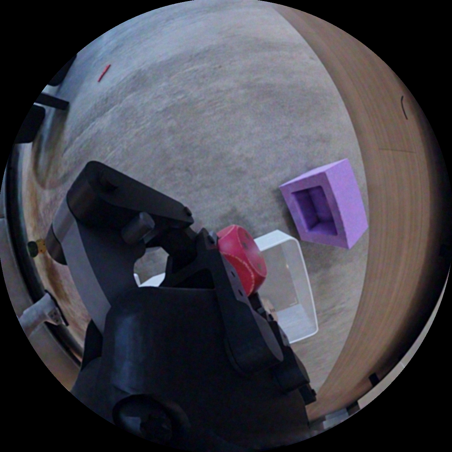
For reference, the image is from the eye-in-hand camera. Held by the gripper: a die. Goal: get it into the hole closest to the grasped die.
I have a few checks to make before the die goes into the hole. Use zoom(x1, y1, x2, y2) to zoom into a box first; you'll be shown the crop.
zoom(180, 150, 370, 340)
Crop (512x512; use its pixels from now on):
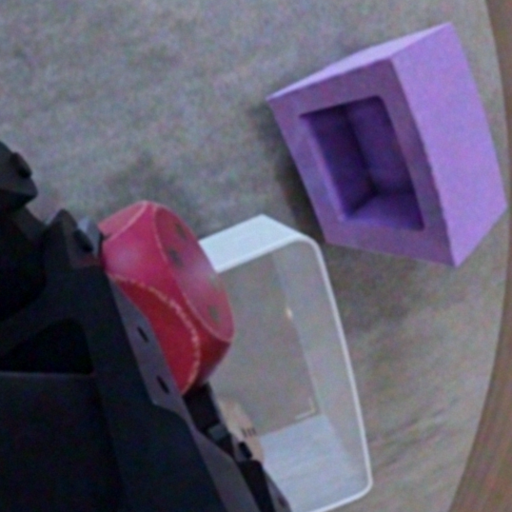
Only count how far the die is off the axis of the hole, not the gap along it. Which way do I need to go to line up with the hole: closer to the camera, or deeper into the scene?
Deeper into the scene.
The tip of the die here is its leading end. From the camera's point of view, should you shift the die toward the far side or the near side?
The far side
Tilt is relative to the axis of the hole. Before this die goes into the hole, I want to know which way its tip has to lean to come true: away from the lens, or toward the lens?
Away from the lens
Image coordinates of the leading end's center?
(198, 271)
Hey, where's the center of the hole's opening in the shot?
(358, 167)
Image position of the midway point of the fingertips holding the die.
(121, 320)
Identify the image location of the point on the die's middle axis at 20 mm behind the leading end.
(142, 301)
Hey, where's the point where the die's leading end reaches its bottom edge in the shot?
(236, 342)
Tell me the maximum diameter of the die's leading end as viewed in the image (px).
165 px
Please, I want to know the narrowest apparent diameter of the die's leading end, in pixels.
43 px
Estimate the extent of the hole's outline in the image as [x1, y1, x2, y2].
[295, 93, 426, 232]
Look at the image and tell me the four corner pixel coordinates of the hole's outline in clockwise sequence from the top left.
(295, 115), (380, 93), (426, 232), (338, 221)
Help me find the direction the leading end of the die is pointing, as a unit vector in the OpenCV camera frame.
[0.80, -0.51, -0.32]
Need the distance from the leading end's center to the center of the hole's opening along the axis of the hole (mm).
82.7 mm
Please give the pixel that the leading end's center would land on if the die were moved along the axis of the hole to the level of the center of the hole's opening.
(379, 151)
